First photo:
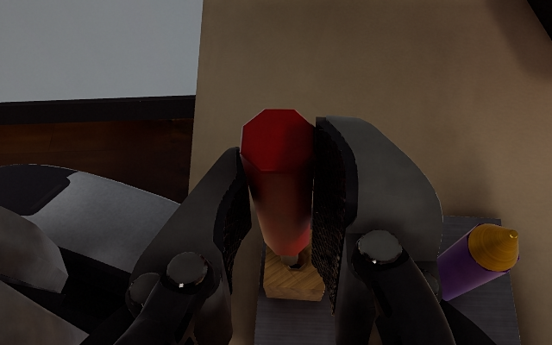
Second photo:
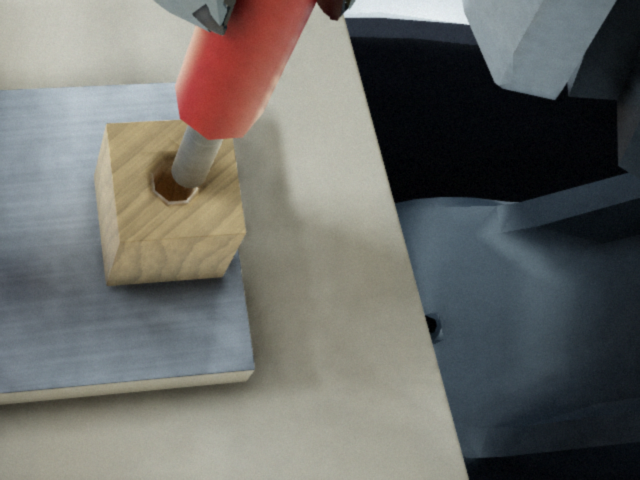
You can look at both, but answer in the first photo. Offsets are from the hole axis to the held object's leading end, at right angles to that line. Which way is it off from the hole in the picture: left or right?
Left

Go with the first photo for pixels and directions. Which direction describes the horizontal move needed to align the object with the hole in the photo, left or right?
Right
